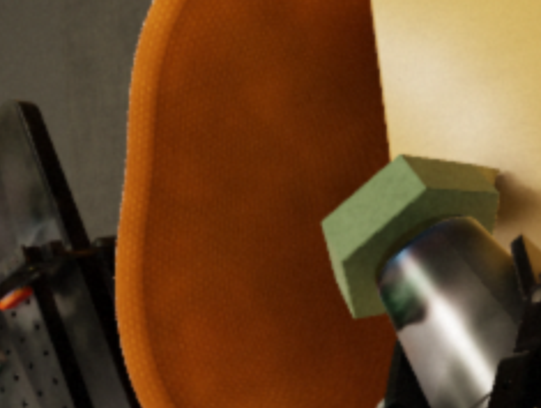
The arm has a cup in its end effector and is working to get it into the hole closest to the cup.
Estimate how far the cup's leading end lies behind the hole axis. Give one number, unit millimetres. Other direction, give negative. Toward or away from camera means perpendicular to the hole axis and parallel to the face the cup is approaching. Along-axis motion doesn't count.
-18.7

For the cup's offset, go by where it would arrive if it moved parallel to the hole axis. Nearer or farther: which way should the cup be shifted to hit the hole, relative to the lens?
Farther

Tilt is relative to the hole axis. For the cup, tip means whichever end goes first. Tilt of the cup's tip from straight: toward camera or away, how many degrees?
Toward, 10°

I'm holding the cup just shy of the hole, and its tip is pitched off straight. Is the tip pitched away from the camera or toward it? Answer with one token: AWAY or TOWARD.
TOWARD

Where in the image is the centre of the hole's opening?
(427, 257)

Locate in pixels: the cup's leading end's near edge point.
(413, 234)

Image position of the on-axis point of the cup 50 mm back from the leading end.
(496, 354)

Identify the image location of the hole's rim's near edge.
(408, 229)

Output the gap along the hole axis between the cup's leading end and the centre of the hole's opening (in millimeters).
10.7 mm

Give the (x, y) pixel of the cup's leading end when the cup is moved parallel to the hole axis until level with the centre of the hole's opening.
(416, 238)
